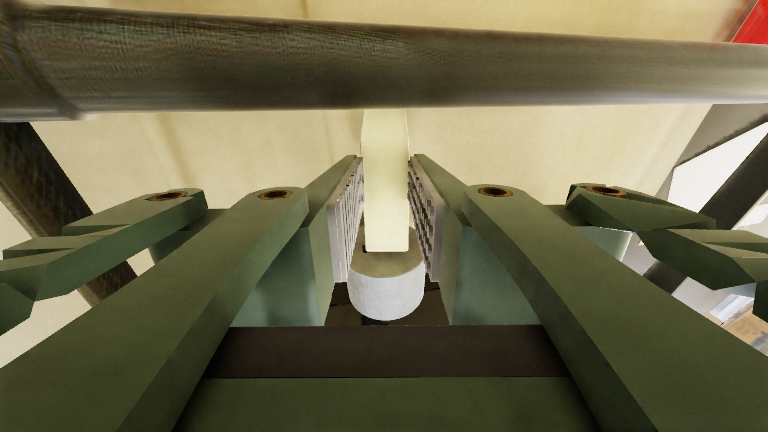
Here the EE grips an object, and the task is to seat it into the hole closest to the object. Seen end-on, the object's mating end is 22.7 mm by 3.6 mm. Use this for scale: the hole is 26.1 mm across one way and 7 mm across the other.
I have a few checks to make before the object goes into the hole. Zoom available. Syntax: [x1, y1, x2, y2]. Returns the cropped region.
[240, 90, 520, 370]
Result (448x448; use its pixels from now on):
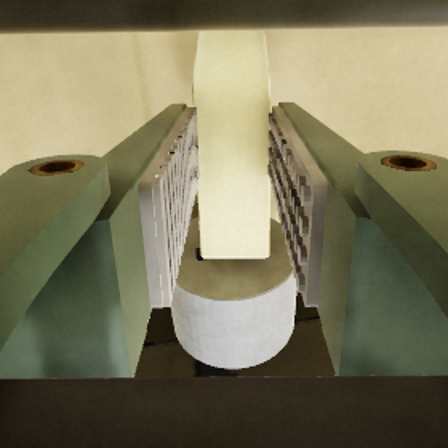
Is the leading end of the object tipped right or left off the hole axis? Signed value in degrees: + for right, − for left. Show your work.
Leading end at (235, 256)
50 mm back along its center line: (232, 104)
If it were straight, that would be at (229, 115)
The difference has a component of 3.5 px right
At about 3.56 px/mm, that's 3.5 / 3.56 = 1.0 mm
Its tail end leans asin(1.0 / 50) = 1° that way, so its leading end points left
Answer: -1
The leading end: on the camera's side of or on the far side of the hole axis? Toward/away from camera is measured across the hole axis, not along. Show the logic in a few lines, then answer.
Leading end at (235, 256), hole at (230, 248)
Gap along the axis ≈ 3.3 mm
Pushed straight in, it lands at (235, 264)
Its miss has a component of 15.9 px towards the camera
Scale that way ≈ 1.92 px/mm
Offset = 15.9 / 1.92 = 8.3 mm
Answer: Camera's side
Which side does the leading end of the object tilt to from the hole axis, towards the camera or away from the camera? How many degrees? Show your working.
If it were straight, the object would be seen about 48° from end-on
It's seen about 63° from end-on
Its tail end leans 63 - 48 = 15° away from the camera, so its leading end points towards the camera
Answer: 15° towards
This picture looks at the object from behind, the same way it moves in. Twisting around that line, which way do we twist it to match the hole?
Counterclockwise.
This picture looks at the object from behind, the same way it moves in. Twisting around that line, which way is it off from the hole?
Clockwise.
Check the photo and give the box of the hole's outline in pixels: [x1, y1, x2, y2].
[192, 236, 268, 261]
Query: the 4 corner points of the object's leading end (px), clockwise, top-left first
(202, 254), (268, 254), (269, 258), (201, 259)
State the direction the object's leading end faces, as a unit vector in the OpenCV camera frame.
[0.02, 0.95, 0.32]
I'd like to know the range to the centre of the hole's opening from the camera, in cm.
14.6 cm
